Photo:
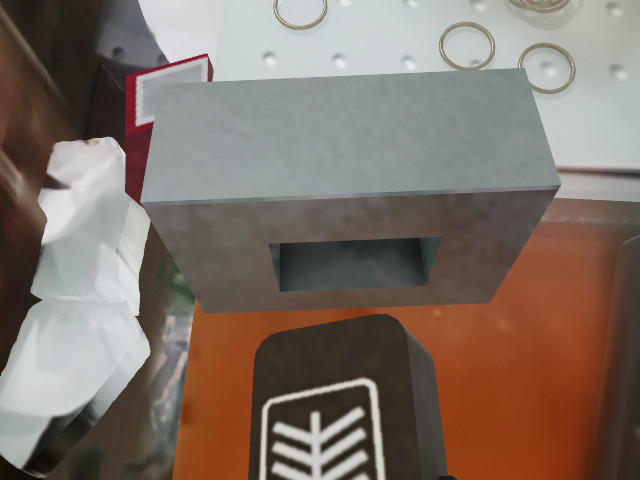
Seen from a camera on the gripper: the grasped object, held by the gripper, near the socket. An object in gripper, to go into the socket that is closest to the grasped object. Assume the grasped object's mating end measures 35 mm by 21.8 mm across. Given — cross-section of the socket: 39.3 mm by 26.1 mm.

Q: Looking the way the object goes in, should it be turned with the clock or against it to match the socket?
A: With it
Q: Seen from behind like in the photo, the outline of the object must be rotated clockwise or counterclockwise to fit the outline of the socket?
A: clockwise
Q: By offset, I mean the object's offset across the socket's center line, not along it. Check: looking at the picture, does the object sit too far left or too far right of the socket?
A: Too far left
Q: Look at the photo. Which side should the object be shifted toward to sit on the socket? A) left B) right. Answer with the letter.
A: B
